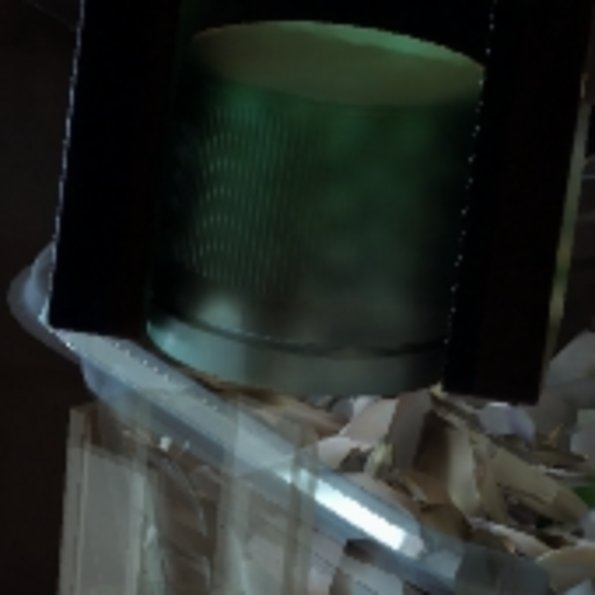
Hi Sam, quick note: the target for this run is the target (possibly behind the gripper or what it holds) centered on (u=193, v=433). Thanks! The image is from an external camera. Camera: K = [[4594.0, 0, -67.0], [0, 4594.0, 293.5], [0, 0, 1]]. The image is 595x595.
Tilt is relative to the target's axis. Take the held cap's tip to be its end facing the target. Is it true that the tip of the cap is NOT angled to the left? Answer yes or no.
no
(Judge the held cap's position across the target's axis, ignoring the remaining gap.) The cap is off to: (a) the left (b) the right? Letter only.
b
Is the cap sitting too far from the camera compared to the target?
Yes
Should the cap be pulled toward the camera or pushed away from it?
pulled
